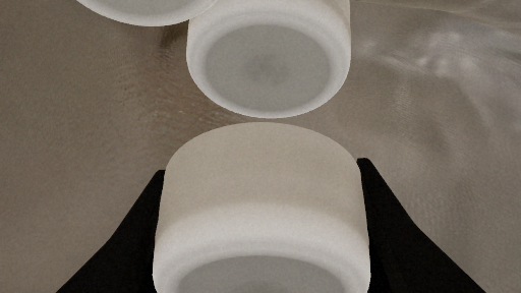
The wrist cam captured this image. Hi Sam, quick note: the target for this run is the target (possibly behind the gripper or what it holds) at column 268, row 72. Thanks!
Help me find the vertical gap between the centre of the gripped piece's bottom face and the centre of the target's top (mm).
42 mm

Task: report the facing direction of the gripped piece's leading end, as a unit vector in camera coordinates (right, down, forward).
[0.01, -0.77, 0.64]

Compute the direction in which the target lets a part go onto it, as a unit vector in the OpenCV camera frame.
[0.04, -0.82, 0.58]

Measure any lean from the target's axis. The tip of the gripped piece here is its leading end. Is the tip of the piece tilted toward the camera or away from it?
away

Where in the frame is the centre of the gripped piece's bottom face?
(262, 187)

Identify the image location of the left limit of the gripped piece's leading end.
(164, 185)

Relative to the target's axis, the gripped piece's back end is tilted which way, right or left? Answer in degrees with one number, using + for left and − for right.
-1

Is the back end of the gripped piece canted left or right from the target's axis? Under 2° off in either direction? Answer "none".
none

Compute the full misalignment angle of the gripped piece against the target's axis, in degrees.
5°
